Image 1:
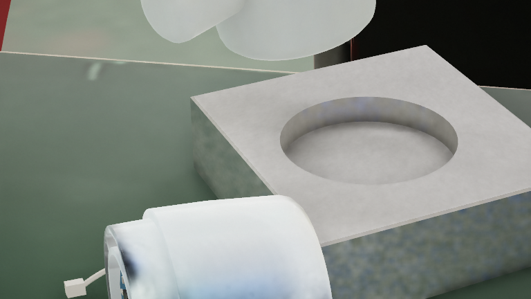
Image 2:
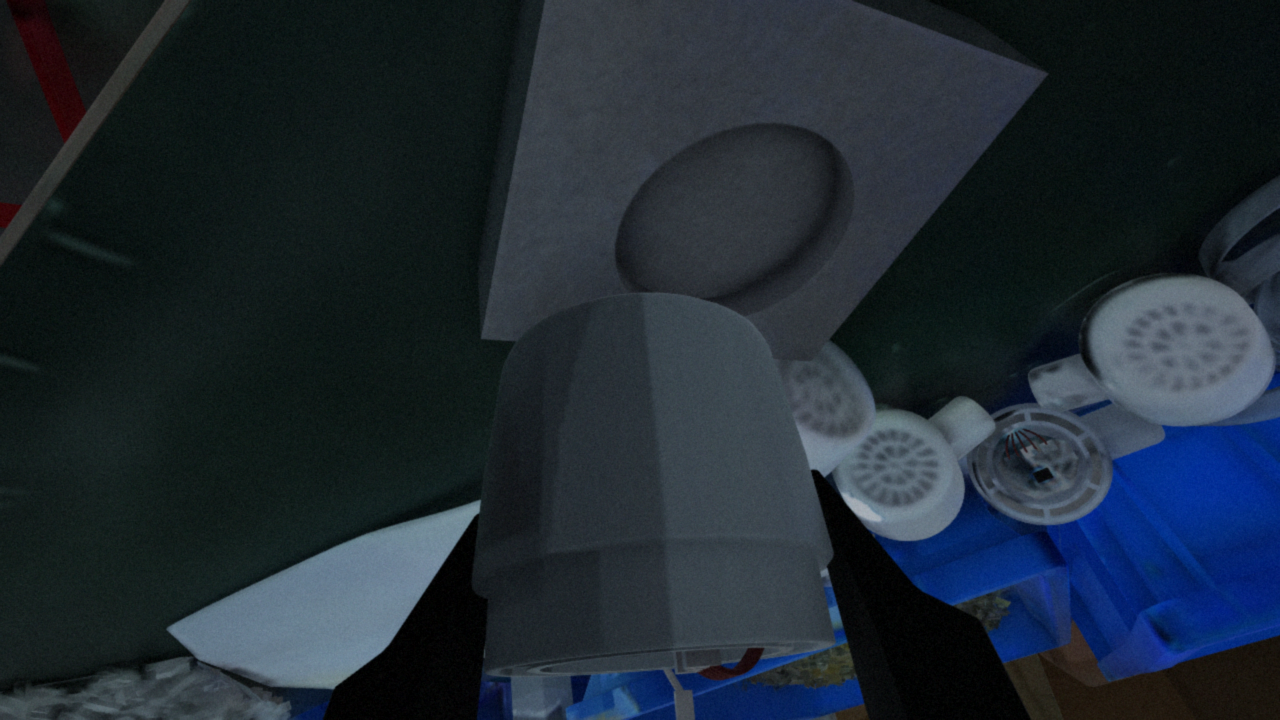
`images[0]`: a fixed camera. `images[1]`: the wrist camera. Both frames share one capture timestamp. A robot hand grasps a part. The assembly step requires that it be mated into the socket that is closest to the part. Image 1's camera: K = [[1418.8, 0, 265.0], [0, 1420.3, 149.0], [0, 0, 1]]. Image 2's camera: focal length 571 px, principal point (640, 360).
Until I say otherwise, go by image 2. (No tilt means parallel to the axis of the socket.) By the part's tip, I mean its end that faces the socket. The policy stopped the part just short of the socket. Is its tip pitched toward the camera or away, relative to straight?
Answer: Its tip is pitched toward the camera.
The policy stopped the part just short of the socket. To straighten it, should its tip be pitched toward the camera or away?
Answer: Its tip should be pitched away from the camera.
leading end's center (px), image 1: (299, 27)
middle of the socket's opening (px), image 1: (368, 138)
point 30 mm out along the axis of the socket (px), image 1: (370, 58)
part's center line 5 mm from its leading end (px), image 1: (296, 14)
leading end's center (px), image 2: (636, 363)
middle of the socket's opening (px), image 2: (735, 239)
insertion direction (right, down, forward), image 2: [-0.20, -0.76, 0.61]
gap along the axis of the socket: 31.8 mm
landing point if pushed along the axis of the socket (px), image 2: (610, 262)
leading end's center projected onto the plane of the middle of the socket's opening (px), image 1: (300, 109)
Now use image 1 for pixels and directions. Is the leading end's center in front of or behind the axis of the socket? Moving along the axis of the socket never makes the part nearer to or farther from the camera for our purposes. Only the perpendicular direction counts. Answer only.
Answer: behind
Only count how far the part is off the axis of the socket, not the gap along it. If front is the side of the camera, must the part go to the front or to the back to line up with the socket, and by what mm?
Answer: To the front, 20.5 mm.
